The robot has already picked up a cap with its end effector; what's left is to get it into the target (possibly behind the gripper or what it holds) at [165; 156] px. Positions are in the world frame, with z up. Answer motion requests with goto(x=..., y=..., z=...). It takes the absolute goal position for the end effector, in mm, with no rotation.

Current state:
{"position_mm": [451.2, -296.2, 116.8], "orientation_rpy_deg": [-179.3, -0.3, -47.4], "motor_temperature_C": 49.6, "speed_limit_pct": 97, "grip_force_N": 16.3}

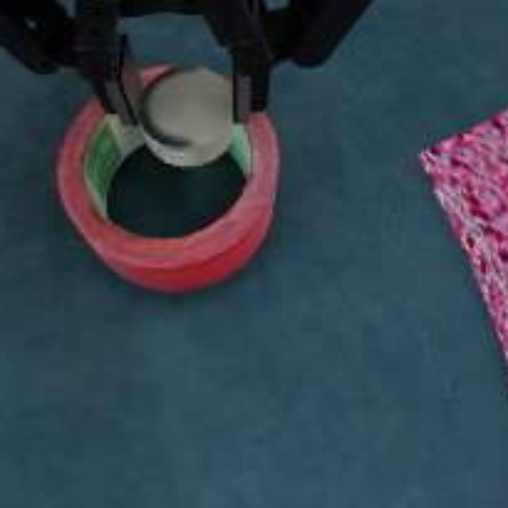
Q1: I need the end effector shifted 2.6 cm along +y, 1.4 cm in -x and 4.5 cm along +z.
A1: goto(x=437.2, y=-270.2, z=161.8)
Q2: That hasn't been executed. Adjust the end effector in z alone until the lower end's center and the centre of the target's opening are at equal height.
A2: goto(x=451.2, y=-296.2, z=111.9)
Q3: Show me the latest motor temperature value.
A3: 49.6 C
